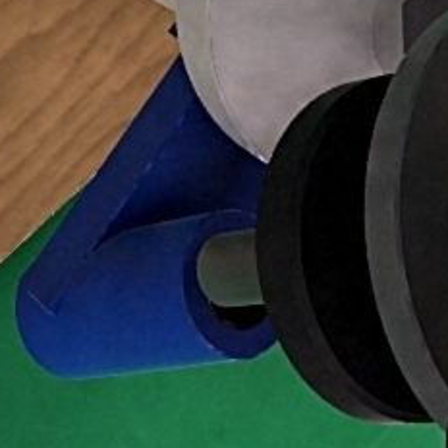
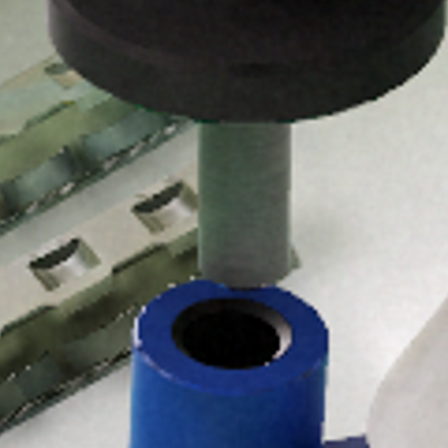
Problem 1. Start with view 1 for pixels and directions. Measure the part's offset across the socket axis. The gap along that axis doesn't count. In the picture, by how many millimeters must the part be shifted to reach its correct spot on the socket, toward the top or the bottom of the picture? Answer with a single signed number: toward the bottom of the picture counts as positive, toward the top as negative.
+2 mm
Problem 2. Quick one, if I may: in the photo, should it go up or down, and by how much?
Down, 2 mm
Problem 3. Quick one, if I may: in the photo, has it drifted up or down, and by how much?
Up, 2 mm
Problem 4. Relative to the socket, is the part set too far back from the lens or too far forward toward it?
Too far forward toward the lens, 5 mm.
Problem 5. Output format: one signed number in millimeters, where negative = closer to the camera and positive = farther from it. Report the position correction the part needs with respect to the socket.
5
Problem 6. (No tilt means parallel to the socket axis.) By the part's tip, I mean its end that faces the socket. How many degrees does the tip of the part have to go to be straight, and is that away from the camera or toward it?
2.0°, toward the camera
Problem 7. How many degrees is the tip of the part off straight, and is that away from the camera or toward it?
2.0°, away from the camera
